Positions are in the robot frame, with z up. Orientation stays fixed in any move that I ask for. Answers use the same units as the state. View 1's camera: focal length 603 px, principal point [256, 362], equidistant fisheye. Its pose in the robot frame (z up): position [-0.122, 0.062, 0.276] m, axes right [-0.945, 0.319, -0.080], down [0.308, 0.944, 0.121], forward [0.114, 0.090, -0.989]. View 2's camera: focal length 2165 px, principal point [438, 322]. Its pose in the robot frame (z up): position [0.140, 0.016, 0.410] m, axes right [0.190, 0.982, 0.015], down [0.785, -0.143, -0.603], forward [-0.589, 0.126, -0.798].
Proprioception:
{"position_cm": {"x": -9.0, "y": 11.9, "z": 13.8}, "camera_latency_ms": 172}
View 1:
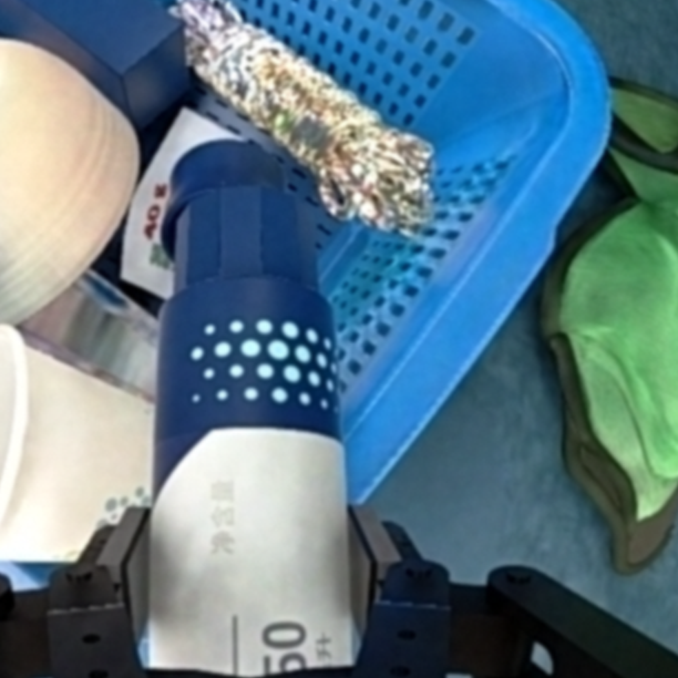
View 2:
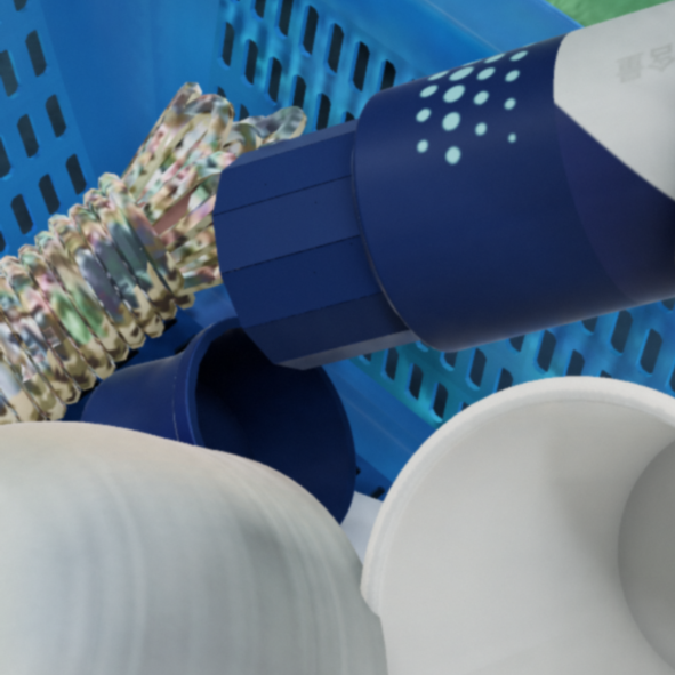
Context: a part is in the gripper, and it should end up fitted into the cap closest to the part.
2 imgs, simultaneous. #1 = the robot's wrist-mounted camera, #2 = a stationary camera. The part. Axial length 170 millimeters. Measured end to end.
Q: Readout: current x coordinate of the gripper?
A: -9.0 cm
